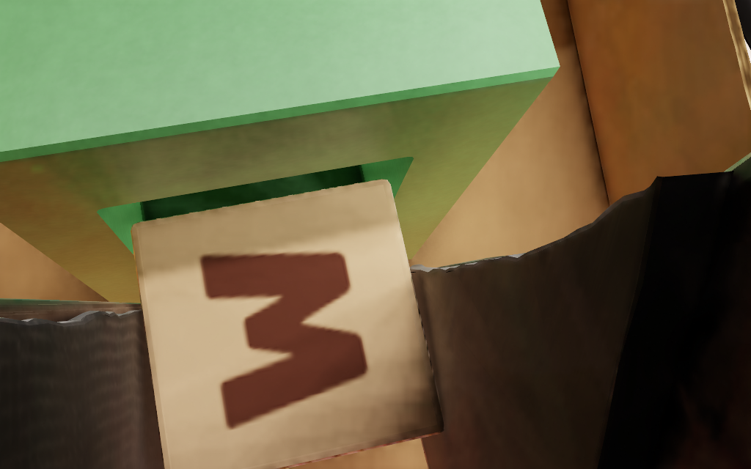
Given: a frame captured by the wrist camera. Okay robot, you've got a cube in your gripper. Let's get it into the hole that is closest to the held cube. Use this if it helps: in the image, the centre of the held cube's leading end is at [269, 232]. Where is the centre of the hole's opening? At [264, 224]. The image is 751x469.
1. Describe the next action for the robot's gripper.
Roll the cube 2.5 degrees clockwise, as seen from its rear end. Then push it straight in.

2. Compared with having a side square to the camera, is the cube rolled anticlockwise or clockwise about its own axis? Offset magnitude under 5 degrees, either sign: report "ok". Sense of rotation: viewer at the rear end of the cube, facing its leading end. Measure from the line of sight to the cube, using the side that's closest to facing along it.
ok
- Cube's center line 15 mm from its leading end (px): [290, 341]
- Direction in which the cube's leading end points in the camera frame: [-0.21, -0.95, 0.23]
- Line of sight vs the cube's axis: 74.8 degrees
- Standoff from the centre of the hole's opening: 1 mm
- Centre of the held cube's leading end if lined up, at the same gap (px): [266, 233]
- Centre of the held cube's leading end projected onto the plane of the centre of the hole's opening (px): [268, 223]
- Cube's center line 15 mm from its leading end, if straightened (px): [291, 341]
